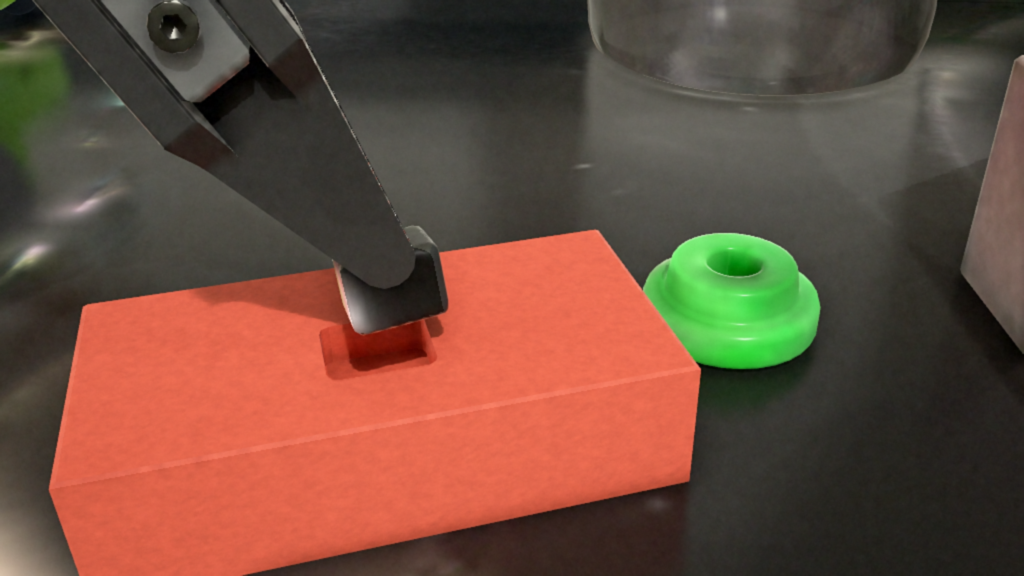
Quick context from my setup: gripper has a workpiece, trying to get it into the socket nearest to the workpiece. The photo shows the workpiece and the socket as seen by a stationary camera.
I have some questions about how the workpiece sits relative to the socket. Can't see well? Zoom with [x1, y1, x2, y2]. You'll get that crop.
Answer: [280, 170, 600, 490]
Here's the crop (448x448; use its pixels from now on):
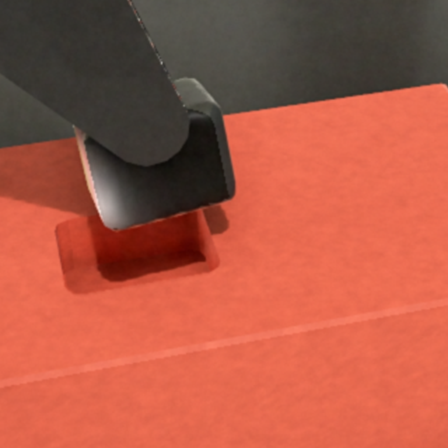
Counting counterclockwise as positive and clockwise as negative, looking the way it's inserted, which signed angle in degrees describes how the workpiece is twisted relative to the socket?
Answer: 3°
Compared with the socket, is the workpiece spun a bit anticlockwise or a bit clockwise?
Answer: anticlockwise
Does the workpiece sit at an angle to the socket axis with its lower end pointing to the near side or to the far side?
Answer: near side
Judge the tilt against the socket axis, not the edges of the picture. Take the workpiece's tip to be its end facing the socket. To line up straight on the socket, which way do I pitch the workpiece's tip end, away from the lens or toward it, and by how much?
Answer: Away from the lens, 11°
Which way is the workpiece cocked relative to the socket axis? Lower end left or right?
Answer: right
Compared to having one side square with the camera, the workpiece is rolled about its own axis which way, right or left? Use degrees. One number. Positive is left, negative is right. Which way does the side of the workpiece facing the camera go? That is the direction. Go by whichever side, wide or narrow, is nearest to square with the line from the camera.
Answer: -7
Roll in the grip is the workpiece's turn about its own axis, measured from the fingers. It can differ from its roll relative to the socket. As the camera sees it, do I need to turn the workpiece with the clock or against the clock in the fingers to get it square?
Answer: with
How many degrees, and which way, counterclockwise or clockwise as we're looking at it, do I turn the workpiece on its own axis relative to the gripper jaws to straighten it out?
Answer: 5 degrees clockwise
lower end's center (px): [164, 201]
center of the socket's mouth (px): [135, 245]
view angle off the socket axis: 55 degrees
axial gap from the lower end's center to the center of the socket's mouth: 5.3 mm
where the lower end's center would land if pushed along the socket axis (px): [168, 243]
